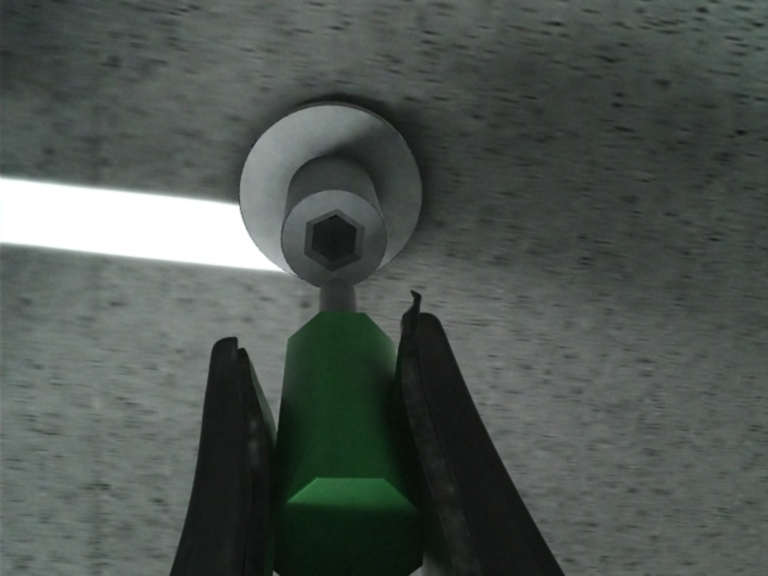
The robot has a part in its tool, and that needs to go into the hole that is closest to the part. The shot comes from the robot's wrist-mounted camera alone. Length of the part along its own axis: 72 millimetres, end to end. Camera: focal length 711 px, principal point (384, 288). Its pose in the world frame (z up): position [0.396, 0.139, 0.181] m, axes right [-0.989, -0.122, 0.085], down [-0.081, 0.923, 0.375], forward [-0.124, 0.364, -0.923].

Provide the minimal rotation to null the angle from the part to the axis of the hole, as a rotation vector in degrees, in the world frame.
[0, -1, 0]
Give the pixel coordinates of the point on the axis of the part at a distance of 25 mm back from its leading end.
(339, 339)
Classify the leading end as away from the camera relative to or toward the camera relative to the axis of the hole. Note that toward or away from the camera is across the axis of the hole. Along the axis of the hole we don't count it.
Away
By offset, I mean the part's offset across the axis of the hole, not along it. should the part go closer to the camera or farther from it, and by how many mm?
closer to the camera, 5 mm
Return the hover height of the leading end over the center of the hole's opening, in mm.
11
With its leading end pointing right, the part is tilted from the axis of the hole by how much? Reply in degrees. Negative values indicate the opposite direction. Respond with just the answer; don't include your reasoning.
1
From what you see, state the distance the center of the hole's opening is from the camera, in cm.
14.8 cm
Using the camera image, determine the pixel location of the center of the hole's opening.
(334, 240)
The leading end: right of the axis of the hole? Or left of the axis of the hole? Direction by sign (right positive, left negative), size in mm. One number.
0
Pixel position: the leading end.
(337, 282)
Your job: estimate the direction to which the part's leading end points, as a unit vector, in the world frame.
[-0.01, 0.00, -1.00]
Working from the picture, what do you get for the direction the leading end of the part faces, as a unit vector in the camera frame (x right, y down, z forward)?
[-0.08, -0.37, 0.93]
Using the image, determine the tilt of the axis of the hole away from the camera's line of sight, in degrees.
18
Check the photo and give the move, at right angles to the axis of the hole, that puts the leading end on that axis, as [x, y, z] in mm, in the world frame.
[0.8, -4.9, 0.0]
